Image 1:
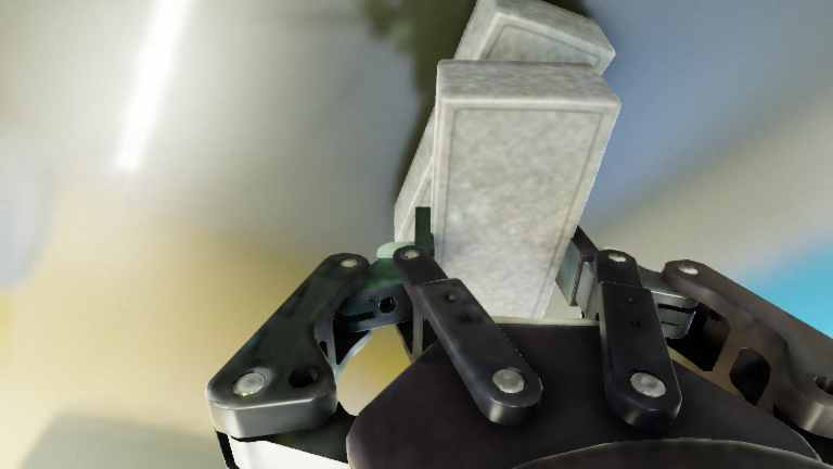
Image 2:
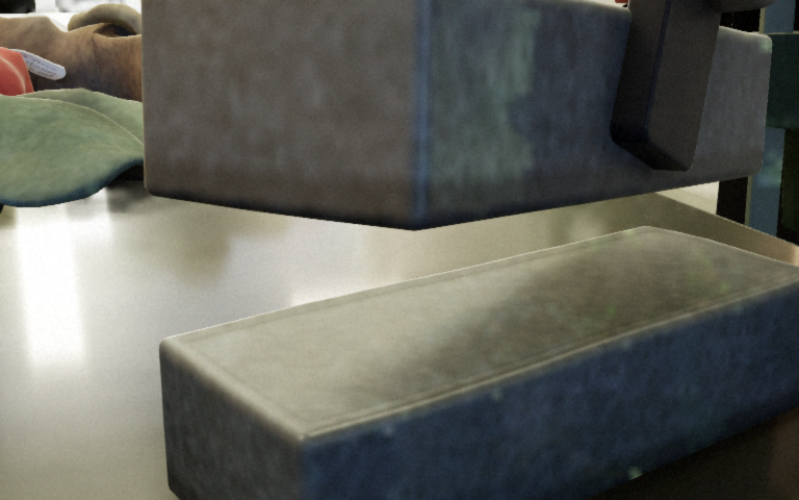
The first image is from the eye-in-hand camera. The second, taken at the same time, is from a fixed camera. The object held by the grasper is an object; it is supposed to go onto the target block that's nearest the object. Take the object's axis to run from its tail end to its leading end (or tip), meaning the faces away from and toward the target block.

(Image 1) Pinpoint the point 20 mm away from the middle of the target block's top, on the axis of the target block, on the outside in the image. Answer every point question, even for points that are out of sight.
[488, 199]

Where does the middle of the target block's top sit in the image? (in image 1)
[482, 168]

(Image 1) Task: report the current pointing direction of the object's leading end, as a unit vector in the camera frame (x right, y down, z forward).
[0.02, -0.68, 0.73]

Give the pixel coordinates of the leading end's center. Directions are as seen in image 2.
[514, 185]

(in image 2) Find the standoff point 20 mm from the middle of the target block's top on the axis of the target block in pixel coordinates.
[525, 194]

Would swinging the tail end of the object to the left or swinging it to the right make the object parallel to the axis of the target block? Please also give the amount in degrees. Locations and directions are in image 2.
1.4° left

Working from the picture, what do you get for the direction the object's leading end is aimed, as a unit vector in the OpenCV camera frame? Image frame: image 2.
[-0.03, 0.99, 0.16]

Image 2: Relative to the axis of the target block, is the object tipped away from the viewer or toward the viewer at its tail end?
away

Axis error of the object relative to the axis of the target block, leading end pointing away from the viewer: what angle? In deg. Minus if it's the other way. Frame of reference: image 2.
-6.3

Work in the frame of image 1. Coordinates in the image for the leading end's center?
[487, 211]

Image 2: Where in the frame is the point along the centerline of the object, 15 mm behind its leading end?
[517, 100]

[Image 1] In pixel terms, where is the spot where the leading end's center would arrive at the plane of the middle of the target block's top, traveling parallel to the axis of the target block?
[481, 175]

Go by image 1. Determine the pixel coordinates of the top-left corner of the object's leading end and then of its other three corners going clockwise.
[438, 56], [592, 60], [517, 305], [424, 302]

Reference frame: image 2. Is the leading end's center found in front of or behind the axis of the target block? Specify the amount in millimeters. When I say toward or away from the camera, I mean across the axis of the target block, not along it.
3.8 mm in front

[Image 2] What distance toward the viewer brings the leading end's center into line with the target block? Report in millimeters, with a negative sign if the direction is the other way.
-3.8

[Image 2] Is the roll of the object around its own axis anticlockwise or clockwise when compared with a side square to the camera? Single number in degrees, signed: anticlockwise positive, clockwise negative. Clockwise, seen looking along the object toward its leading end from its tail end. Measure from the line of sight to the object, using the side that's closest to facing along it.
-30.4

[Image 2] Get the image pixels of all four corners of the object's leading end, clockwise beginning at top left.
[139, 198], [558, 162], [763, 176], [417, 235]

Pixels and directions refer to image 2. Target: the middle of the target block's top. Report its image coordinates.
[523, 299]

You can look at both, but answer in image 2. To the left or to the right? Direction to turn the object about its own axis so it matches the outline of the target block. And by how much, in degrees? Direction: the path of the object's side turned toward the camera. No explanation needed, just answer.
16.6° left

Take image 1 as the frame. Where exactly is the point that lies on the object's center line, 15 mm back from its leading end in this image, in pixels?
[492, 235]

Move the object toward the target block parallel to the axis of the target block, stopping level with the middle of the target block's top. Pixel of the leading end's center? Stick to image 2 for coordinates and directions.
[511, 305]

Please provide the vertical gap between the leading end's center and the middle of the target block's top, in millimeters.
22.5
